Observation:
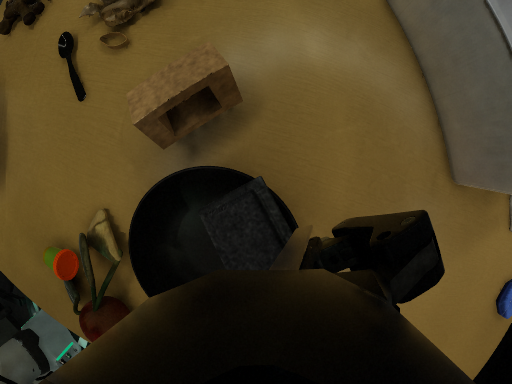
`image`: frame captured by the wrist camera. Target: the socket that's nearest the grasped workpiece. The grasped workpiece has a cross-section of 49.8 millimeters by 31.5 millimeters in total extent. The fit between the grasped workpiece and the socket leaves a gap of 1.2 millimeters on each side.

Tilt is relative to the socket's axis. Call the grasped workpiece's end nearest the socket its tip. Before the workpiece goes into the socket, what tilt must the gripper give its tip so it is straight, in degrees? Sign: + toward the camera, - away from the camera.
-7°

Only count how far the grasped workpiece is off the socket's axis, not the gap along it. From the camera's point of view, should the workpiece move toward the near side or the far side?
Toward the near side.

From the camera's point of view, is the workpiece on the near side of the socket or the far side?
The far side.
